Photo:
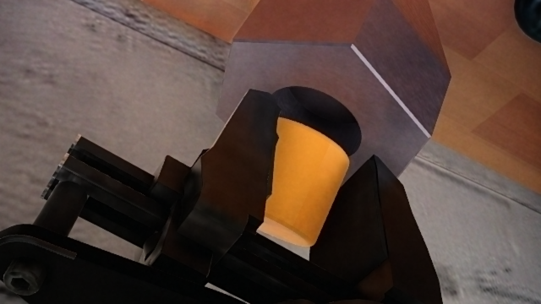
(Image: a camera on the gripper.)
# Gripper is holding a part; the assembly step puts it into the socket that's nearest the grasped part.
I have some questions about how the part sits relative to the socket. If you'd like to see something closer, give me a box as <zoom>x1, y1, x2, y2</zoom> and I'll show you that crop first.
<zoom>230, 0, 480, 250</zoom>
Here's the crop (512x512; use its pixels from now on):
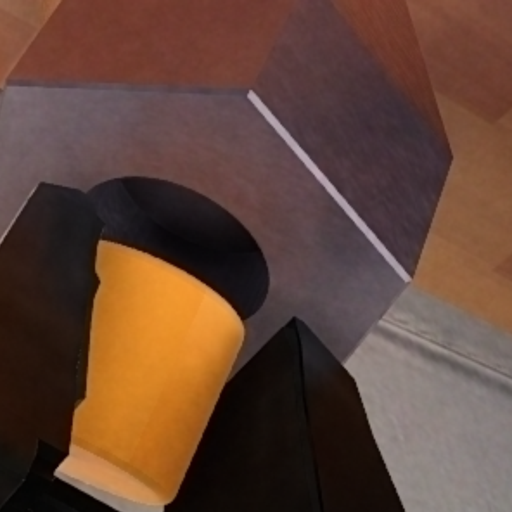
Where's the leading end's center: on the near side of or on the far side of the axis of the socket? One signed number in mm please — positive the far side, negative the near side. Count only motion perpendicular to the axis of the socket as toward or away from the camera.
0
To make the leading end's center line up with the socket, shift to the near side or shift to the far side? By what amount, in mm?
0 mm
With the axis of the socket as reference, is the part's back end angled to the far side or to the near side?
far side
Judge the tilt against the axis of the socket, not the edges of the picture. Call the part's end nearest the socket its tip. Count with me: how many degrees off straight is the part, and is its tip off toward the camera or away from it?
19 degrees, toward the camera.
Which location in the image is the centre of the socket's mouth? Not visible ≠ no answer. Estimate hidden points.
(168, 256)
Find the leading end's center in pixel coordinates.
(150, 289)
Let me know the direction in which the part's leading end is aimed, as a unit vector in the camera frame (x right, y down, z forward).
[0.42, -0.87, 0.27]
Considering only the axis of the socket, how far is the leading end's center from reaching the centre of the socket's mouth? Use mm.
6 mm
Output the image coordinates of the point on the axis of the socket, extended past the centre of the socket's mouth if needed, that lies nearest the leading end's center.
(152, 288)
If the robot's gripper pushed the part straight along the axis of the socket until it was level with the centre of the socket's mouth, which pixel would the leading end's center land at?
(167, 257)
